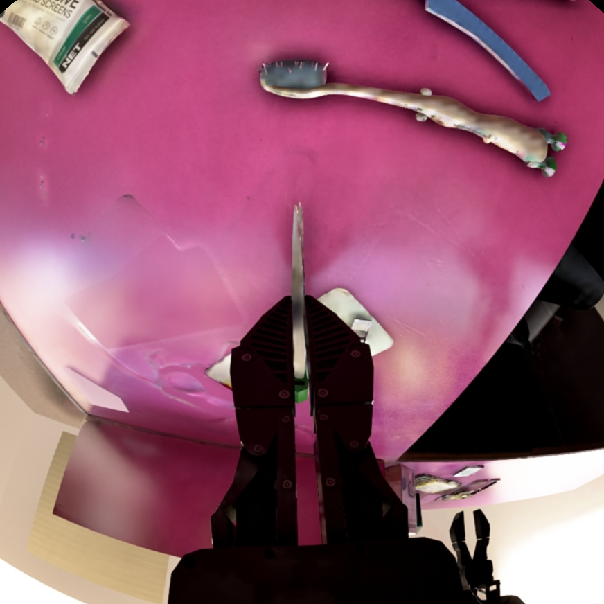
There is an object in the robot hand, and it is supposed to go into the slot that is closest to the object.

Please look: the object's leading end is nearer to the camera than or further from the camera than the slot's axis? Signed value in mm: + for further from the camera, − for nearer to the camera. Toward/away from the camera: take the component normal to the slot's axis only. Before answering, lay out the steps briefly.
Leading end at [299, 377], slot at [298, 383]
Gap along the axis ≈ 1.5 mm
Pushed straight in, it lands at [299, 378]
Its miss has a component of 4.5 px further from the camera
Scale that way ≈ 1.1 px/mm
Offset = 4.5 / 1.1 = 4.1 mm
So: +4.1

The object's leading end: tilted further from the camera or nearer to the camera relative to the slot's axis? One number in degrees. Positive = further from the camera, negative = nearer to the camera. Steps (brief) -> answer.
If it were straight, the object would be seen about 34° from end-on
It's seen about 34° from end-on
Its back end leans 34 - 34 = 0°
So: 0
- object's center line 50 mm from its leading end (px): [299, 332]
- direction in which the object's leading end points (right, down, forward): [-0.01, 0.64, 0.77]
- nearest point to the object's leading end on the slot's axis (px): [298, 381]
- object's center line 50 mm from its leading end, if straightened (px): [299, 332]
